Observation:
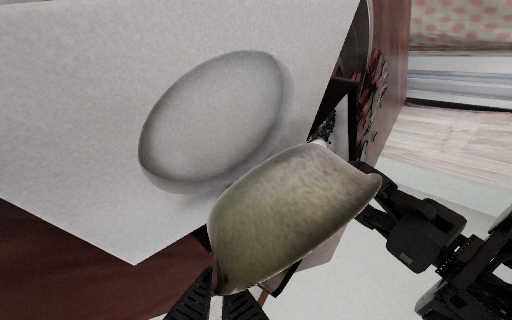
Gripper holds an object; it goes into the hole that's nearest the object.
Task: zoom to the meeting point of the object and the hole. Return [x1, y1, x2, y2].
[40, 10, 320, 290]
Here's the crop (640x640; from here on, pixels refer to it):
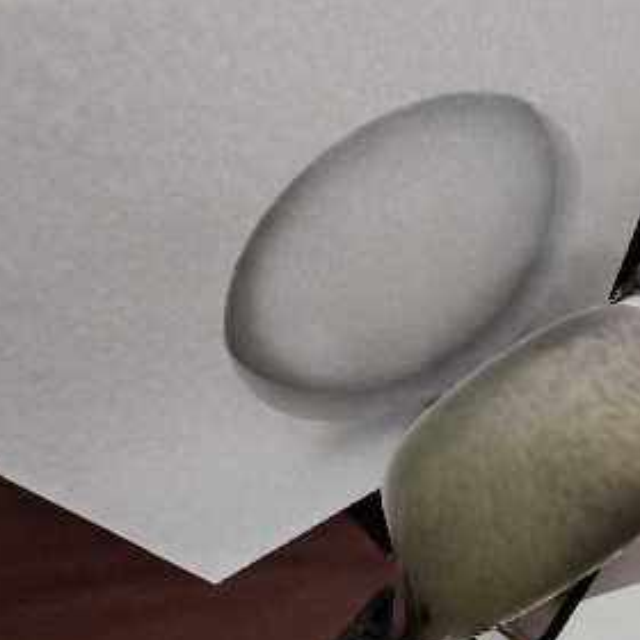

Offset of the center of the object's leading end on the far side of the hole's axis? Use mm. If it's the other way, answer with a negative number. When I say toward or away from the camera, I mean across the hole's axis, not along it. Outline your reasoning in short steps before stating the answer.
Leading end at [494, 371], hole at [436, 292]
Gap along the axis ≈ 9.5 mm
Pushed straight in, it lands at [476, 348]
Its miss has a component of 67.3 px away from the camera
Scale that way ≈ 2.08 px/mm
Offset = 67.3 / 2.08 = 32.4 mm
Answer: 32.4

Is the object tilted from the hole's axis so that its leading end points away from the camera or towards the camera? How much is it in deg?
towards, 18°

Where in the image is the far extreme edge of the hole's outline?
[490, 359]

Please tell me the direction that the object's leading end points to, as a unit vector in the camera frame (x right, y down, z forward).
[-0.56, -0.81, 0.18]

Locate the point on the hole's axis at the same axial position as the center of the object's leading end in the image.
[458, 319]

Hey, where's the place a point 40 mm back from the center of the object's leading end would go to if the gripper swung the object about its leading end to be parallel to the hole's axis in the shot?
[590, 487]
